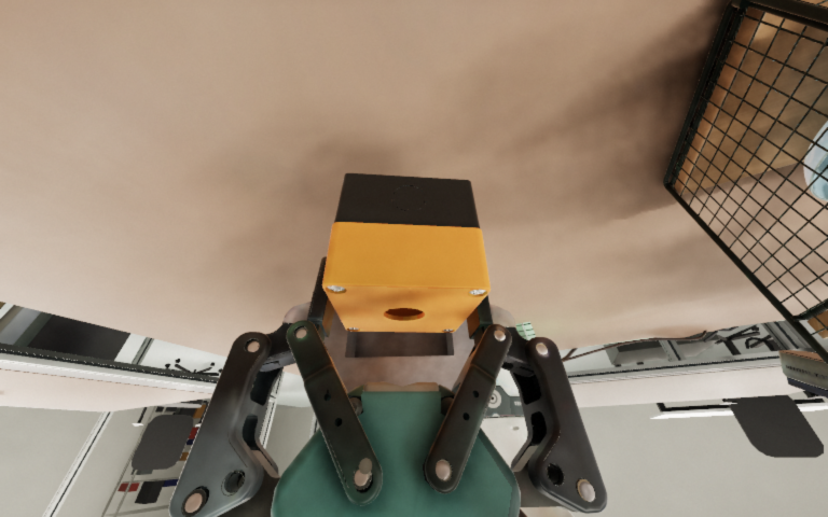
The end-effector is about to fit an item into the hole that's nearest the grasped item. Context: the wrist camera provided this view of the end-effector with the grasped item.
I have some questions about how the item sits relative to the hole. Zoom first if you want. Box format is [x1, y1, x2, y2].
[240, 130, 530, 420]
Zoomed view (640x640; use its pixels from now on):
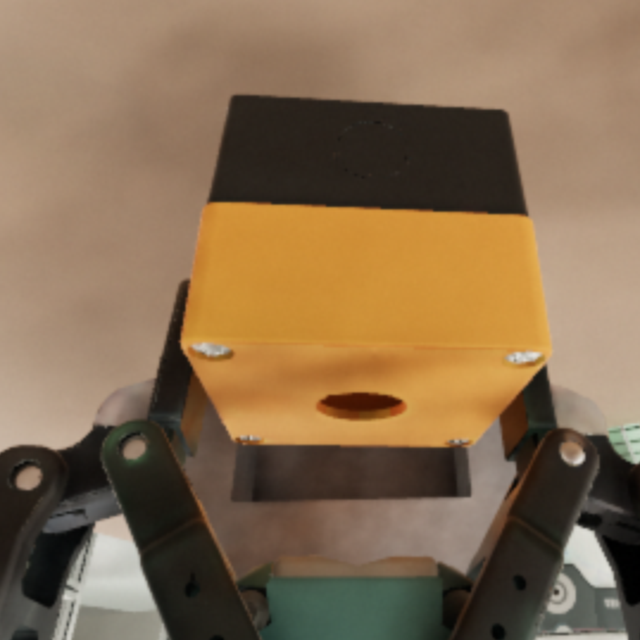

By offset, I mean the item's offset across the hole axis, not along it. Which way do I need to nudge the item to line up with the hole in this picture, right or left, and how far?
Left, 3 mm

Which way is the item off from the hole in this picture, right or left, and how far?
Right, 3 mm

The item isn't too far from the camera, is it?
Yes, it is.

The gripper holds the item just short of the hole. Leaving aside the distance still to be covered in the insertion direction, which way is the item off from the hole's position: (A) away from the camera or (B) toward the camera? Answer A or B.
A

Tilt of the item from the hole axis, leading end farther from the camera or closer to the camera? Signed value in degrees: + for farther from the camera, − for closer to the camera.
+6

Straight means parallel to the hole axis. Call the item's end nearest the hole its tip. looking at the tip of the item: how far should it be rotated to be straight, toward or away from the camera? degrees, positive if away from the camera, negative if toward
-6°

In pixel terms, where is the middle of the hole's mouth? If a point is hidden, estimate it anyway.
(352, 397)

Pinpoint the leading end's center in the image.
(356, 347)

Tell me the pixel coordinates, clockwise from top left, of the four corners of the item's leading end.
(258, 259), (455, 267), (469, 447), (236, 444)

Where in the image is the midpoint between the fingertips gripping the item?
(364, 283)

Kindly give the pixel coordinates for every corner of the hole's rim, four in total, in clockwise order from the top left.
(253, 314), (452, 311), (473, 497), (229, 502)

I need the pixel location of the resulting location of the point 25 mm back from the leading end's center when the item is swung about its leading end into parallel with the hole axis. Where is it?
(354, 304)

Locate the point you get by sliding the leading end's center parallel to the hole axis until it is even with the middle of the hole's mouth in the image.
(358, 379)
